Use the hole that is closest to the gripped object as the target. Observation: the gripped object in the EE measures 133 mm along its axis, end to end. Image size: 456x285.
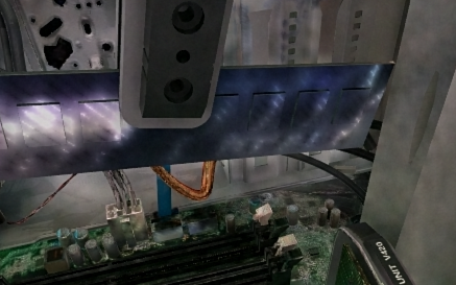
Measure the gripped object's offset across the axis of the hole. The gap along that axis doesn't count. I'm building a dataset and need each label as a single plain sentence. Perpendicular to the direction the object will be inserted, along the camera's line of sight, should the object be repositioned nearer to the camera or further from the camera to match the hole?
It should be repositioned nearer to the camera.
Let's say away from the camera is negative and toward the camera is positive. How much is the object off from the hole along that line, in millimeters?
-15.4 mm
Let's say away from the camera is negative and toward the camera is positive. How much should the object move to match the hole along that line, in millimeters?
+15.4 mm
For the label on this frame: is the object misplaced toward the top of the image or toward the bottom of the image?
Top
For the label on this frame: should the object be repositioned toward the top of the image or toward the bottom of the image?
Bottom
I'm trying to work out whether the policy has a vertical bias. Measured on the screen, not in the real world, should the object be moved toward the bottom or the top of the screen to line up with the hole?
Bottom
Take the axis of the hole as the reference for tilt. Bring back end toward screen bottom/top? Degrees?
Toward screen bottom, 6°
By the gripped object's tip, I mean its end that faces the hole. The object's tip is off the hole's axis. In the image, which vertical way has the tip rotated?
Down
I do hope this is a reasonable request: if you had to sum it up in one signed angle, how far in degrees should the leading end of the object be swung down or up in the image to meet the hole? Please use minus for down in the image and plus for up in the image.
+6°
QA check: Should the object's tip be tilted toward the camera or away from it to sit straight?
The tip should be tilted 9° toward the camera.
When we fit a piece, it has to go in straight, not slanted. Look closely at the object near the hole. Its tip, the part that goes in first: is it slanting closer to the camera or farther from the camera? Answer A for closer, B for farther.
B
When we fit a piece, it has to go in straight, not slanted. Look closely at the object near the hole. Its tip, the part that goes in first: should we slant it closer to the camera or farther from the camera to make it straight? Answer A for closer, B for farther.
A
